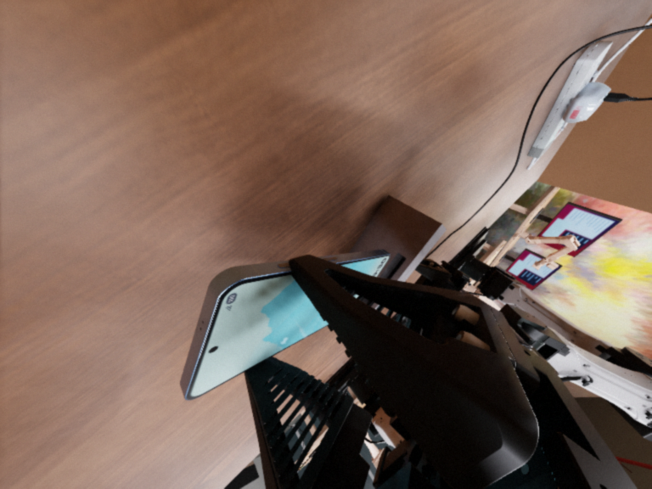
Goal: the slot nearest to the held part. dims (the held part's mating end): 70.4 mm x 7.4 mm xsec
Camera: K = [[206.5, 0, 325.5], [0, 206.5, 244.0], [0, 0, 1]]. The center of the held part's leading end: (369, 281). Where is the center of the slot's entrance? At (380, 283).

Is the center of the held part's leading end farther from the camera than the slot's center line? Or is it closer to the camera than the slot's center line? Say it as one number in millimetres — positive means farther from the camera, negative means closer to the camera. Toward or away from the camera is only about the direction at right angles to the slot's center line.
-0.9
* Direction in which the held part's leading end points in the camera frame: [0.61, -0.02, 0.79]
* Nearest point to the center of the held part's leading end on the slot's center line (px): (368, 283)
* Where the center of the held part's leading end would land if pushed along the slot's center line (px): (381, 282)
